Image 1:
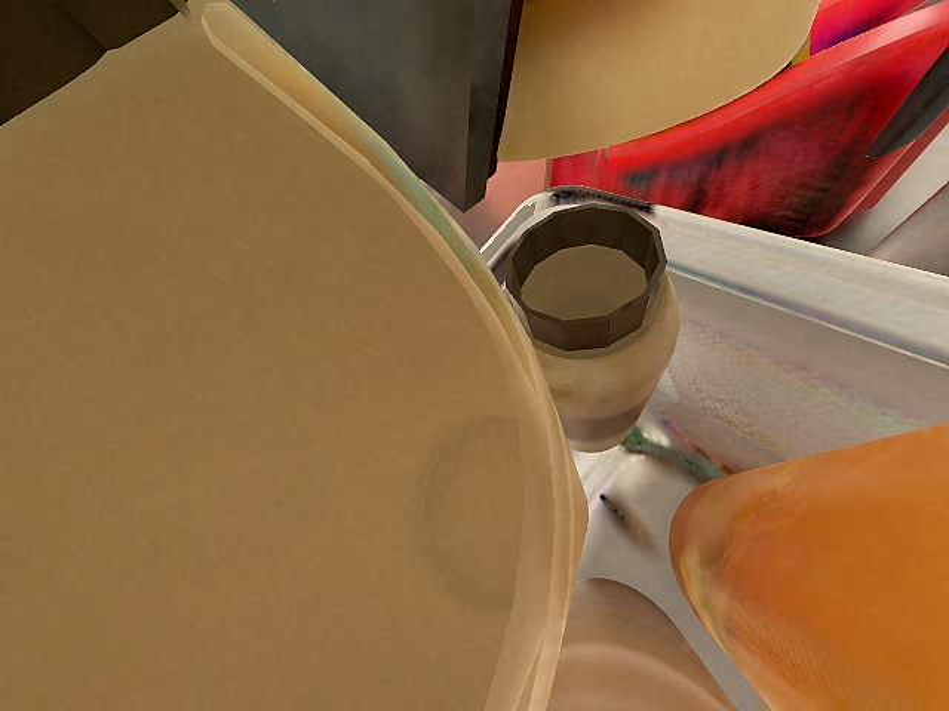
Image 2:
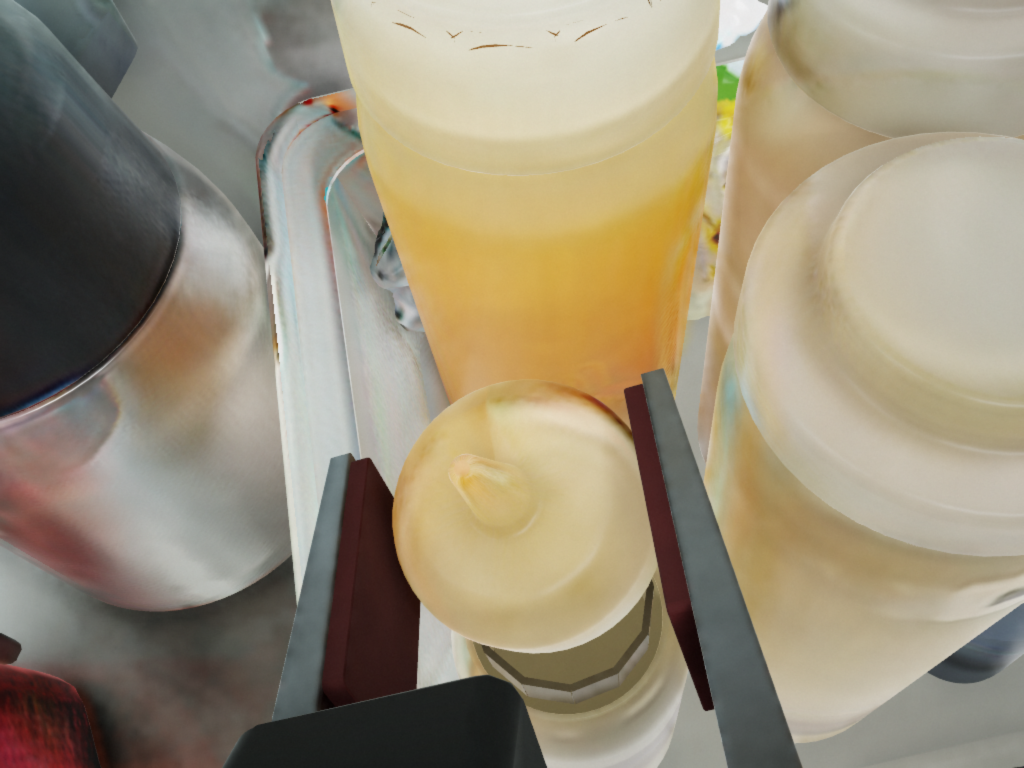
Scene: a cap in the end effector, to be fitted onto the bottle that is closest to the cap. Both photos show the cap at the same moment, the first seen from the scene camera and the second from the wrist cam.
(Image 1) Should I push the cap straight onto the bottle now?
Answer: No. Tilt the cap's back end 13.0° toward the camera, pivoting on its leading end. Move the cap 2.8 mm left and 1.4 mm away from the camera. Then slide it straight on.
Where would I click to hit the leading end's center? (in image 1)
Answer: (592, 91)
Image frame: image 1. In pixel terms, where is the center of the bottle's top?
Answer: (578, 259)
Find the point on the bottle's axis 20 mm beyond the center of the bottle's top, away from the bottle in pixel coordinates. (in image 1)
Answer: (575, 185)
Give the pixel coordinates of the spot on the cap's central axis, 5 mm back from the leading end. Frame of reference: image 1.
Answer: (591, 42)
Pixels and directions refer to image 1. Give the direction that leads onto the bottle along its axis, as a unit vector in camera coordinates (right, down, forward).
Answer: [0.32, 0.42, 0.85]
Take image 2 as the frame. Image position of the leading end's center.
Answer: (538, 521)
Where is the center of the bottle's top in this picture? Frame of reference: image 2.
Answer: (560, 595)
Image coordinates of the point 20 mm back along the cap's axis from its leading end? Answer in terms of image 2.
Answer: (506, 499)
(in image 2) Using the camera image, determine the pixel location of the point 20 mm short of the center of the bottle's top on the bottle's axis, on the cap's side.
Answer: (552, 565)
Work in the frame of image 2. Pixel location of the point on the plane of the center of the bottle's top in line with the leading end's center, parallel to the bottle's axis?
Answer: (554, 581)
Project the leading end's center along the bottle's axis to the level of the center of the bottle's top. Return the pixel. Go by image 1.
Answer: (591, 262)
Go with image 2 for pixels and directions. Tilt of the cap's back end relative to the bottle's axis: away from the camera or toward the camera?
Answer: toward
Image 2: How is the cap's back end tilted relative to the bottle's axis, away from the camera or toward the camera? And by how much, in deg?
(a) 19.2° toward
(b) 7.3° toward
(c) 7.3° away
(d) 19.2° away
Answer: b
